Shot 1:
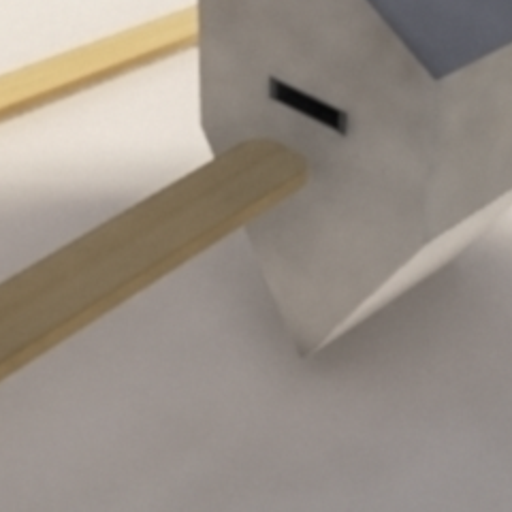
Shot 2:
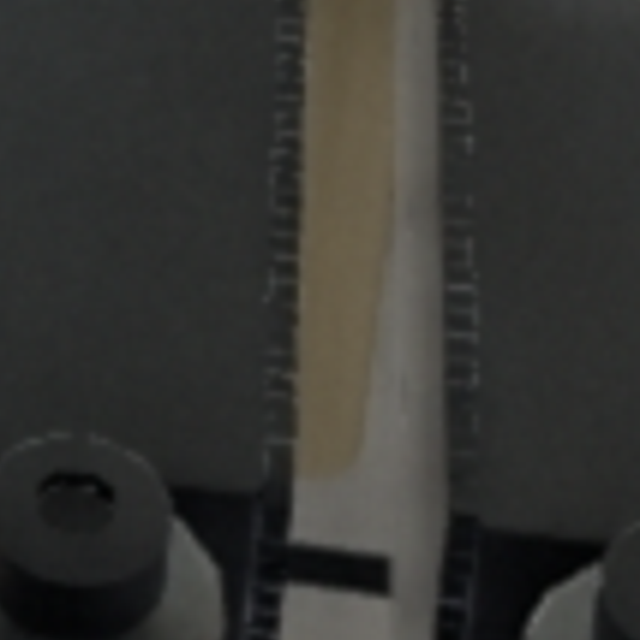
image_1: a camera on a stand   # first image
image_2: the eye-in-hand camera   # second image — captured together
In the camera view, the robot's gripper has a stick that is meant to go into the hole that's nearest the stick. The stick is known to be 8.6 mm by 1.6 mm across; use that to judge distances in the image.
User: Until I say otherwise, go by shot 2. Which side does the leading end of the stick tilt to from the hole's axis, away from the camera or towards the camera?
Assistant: Towards
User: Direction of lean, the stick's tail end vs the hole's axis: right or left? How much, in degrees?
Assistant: Left, 1°
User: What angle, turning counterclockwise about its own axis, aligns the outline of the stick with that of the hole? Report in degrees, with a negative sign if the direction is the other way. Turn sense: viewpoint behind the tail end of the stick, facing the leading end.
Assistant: -2
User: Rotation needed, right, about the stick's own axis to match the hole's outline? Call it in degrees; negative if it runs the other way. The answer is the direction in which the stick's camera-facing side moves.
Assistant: -2
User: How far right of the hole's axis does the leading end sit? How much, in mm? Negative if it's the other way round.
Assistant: -5.0
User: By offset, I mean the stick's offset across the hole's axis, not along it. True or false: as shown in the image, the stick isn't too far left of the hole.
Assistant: False
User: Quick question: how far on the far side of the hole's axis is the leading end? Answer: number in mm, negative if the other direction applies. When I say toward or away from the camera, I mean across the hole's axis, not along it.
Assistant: 0.3
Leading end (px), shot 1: (289, 153)
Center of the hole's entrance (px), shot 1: (307, 105)
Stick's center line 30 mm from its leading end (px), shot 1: (42, 304)
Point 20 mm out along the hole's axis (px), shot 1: (161, 174)
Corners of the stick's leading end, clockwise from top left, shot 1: (260, 133), (317, 161), (318, 174), (261, 146)
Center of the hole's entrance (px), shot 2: (355, 572)
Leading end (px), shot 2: (278, 462)
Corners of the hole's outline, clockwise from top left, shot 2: (272, 541), (440, 566), (439, 603), (270, 578)
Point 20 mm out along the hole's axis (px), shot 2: (389, 341)
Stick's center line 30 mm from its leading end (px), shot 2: (322, 54)
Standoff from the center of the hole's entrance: 7.7 mm
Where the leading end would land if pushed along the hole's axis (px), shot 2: (267, 548)
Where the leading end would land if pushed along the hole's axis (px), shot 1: (340, 127)
